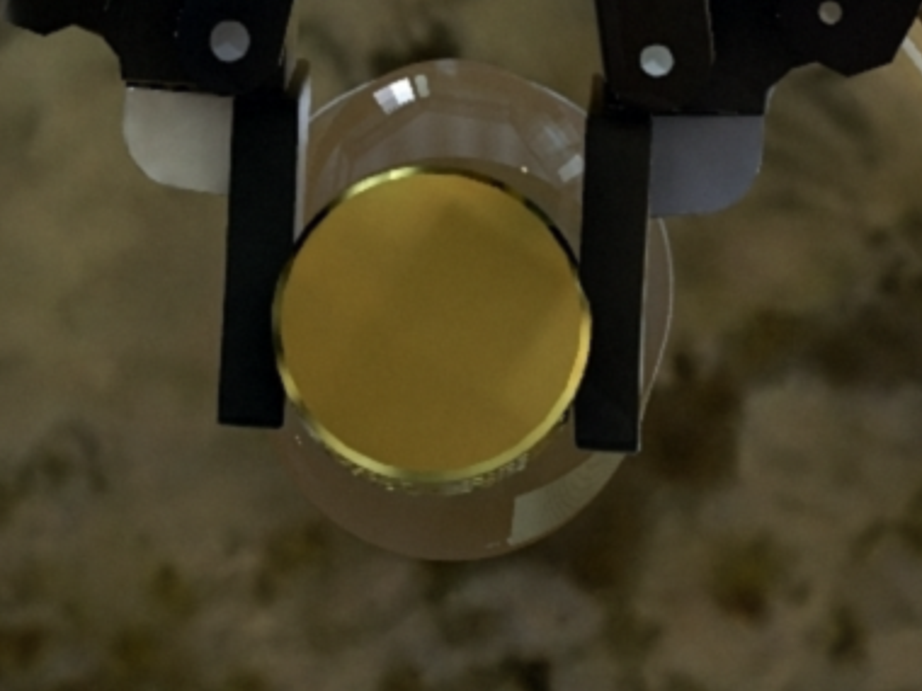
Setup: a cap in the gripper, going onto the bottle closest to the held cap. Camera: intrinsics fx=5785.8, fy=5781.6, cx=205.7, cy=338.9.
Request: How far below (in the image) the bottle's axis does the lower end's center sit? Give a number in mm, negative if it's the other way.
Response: 16

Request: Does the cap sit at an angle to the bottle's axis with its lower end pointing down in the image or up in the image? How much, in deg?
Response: 0.0°

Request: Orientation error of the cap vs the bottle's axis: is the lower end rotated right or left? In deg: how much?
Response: right, 1.0°

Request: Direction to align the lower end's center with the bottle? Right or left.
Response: right

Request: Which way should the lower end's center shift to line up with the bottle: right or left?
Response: right
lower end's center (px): (434, 341)
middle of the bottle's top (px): (450, 201)
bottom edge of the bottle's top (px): (451, 345)
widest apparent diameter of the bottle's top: 290 px
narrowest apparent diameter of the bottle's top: 284 px
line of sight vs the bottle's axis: 8.0°
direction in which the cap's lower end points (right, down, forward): [0.06, 0.11, 0.99]

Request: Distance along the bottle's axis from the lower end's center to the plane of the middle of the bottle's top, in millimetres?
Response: Unclear from nearly end-on: about 0 to 29 mm. A look from the side would help.
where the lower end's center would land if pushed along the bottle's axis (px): (434, 344)
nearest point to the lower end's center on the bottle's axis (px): (450, 197)
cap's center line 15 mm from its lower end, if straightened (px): (433, 326)
